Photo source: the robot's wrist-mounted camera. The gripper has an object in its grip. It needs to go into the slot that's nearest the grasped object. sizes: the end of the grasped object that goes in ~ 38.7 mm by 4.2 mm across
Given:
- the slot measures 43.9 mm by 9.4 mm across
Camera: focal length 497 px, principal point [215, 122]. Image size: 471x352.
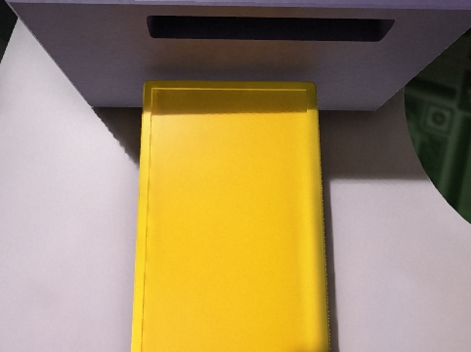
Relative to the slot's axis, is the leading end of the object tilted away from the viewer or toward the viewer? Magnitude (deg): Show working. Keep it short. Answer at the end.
If it were straight, the object would be seen about 70° from end-on
It's seen about 71° from end-on
Its rear end leans 71 - 70 = 1° away from the viewer, so its leading end points toward the viewer
So: 1 degree toward
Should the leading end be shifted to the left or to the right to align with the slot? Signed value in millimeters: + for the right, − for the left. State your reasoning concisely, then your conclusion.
Leading end at [229, 81], slot at [268, 29]
Gap along the axis ≈ 2.0 mm
Pushed straight in, it lands at [229, 72]
Its miss has a component of 38.9 px to the left
Scale that way ≈ 4.91 px/mm
Offset = 38.9 / 4.91 = 7.9 mm
So: +7.9
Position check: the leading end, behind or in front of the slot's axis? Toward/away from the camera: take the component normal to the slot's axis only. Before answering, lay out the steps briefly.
Leading end at [229, 81], slot at [268, 29]
Gap along the axis ≈ 2.0 mm
Pushed straight in, it lands at [229, 72]
Its miss has a component of 42.4 px away from the viewer
Scale that way ≈ 1.93 px/mm
Offset = 42.4 / 1.93 = 22.0 mm
So: Behind
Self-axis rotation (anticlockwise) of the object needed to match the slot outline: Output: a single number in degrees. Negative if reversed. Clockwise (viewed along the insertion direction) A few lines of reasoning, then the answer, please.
Across its leading end, its midline runs from [144, 81] to [315, 80]
Matched to the slot, that would run from [143, 80] to [314, 82]
So it's rolled about 3° anticlockwise
So: -3
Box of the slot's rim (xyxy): [144, 15, 398, 41]
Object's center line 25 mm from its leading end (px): [229, 192]
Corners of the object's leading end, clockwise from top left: [142, 78], [316, 77], [314, 83], [145, 84]
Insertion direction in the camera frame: [0.01, -0.97, 0.26]
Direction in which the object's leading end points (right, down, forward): [0.01, -0.97, 0.25]
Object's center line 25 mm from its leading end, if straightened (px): [228, 192]
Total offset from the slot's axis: 23.3 mm
